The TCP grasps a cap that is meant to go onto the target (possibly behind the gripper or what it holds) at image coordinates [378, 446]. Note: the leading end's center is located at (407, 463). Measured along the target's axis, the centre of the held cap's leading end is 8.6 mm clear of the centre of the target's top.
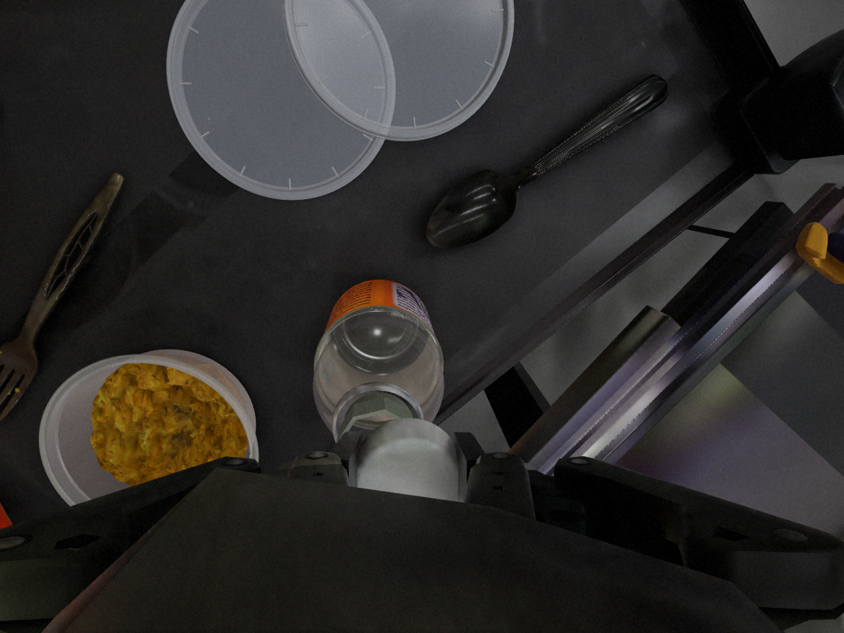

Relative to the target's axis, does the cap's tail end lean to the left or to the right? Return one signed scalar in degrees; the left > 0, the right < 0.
1
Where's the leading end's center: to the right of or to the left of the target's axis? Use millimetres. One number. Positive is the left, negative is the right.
-9.9
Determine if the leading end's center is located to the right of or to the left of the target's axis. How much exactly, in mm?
9.9 mm right
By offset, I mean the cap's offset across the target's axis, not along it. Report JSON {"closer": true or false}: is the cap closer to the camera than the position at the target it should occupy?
{"closer": false}
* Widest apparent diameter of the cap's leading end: 102 px
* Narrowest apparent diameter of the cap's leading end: 89 px
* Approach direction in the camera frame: [-0.07, -0.28, 0.96]
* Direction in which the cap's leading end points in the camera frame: [-0.05, -0.28, 0.96]
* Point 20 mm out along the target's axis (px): (377, 480)
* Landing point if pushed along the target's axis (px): (406, 450)
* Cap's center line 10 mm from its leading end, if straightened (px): (409, 481)
